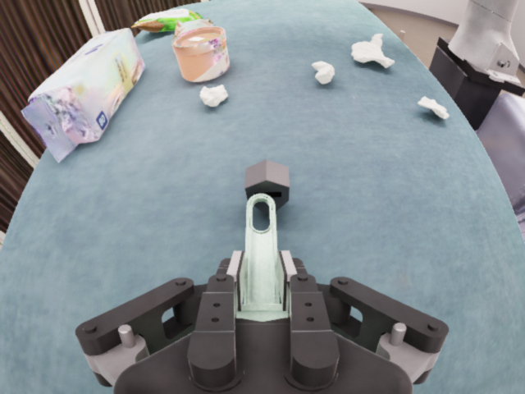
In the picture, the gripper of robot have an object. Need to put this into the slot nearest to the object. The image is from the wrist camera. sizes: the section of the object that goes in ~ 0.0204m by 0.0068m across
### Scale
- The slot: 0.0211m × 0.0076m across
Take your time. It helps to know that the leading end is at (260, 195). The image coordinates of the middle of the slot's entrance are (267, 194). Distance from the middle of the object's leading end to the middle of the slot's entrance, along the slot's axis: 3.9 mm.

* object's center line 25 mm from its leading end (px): (261, 226)
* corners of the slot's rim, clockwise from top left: (253, 192), (281, 191), (281, 197), (254, 197)
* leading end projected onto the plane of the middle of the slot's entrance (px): (261, 190)

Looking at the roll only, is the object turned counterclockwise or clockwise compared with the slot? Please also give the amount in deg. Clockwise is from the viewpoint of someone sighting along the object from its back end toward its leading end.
4° clockwise

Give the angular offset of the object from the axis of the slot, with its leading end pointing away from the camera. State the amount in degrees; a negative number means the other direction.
-4

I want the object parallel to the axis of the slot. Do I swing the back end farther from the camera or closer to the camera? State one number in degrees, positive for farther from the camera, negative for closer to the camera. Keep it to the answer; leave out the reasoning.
-4

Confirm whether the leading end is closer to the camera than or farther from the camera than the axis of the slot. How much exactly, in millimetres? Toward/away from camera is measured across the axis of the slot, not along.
5.7 mm closer

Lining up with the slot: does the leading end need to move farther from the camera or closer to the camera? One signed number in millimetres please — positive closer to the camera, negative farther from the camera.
-5.7

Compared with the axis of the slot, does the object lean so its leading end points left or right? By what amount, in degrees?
1° left

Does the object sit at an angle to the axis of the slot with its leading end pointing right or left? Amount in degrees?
1° left
